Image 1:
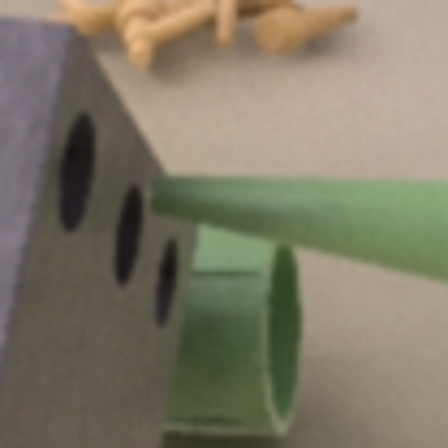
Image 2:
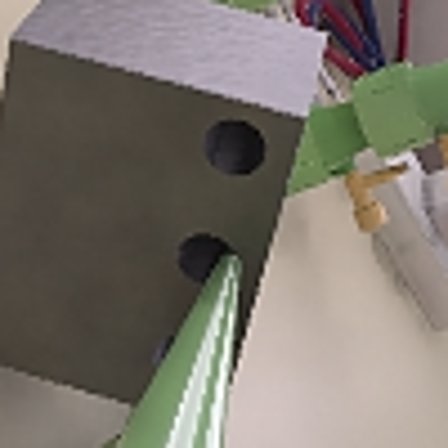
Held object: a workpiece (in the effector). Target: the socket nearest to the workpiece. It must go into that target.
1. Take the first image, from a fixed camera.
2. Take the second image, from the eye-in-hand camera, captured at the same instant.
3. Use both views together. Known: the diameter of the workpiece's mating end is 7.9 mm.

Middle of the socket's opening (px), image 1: (128, 235)
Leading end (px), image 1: (146, 192)
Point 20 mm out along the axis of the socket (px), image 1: (327, 262)
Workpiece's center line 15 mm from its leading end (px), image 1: (295, 212)
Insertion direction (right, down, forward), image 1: [-0.97, -0.12, 0.22]
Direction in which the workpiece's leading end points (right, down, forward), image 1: [-0.97, -0.12, 0.22]
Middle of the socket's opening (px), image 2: (206, 259)
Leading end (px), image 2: (230, 260)
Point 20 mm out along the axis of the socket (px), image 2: (184, 325)
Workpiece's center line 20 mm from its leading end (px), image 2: (209, 326)
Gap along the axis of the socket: 1.4 mm
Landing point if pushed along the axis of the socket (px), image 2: (231, 256)
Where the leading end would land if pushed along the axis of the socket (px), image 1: (132, 190)
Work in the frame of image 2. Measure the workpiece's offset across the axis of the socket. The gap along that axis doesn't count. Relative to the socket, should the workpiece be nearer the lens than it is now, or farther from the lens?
Farther
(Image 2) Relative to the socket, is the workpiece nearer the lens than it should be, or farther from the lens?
Nearer
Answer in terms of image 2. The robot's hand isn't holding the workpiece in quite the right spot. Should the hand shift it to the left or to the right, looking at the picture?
It should shift it to the left.
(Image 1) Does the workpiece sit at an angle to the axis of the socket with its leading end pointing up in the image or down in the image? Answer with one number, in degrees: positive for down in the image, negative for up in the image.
0
